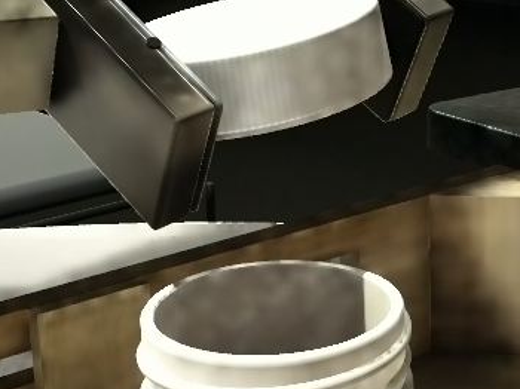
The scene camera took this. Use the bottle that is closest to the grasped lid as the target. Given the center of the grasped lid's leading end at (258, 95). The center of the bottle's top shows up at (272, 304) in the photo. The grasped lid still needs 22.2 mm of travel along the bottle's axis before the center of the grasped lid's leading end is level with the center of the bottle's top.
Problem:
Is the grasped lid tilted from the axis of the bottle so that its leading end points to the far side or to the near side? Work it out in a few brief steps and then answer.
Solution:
If it were straight, the grasped lid would be seen about 77° from end-on
It's seen about 75° from end-on
Its upper end leans 77 - 75 = 2° to the near side, so its leading end points to the far side
So: far side
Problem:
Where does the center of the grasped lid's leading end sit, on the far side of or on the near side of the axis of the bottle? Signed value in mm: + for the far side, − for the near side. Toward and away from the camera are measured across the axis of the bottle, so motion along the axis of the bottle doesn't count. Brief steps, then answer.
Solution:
Leading end at (258, 95), bottle at (272, 304)
Gap along the axis ≈ 22.2 mm
Pushed straight on, it lands at (265, 239)
Its miss has a component of 65.3 px to the far side
Scale that way ≈ 2.43 px/mm
Offset = 65.3 / 2.43 = 26.9 mm
So: 26.9
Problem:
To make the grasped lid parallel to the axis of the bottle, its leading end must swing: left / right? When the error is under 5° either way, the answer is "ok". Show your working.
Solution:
Leading end at (258, 95)
10 mm back along its center line: (244, 30)
If it were straight, that would be at (254, 28)
The difference has a component of 10.3 px left
At about 6.92 px/mm, that's 10.3 / 6.92 = 1.5 mm
Its upper end leans asin(1.5 / 10) = 9° that way, so its leading end points right
So: left
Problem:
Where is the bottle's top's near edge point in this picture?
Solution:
(275, 358)
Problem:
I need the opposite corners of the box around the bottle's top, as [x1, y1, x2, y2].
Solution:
[139, 259, 404, 358]
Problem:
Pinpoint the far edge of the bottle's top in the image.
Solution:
(270, 259)
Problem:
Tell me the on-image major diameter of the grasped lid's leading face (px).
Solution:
274 px
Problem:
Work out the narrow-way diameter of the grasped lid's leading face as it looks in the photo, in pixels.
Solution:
70 px
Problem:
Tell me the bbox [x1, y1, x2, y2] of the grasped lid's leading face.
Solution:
[124, 55, 392, 143]
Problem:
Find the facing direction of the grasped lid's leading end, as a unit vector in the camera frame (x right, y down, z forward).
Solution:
[0.18, 0.93, 0.31]
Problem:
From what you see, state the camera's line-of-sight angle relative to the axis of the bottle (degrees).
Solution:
68°
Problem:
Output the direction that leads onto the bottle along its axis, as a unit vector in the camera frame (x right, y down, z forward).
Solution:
[0.03, 0.96, 0.27]
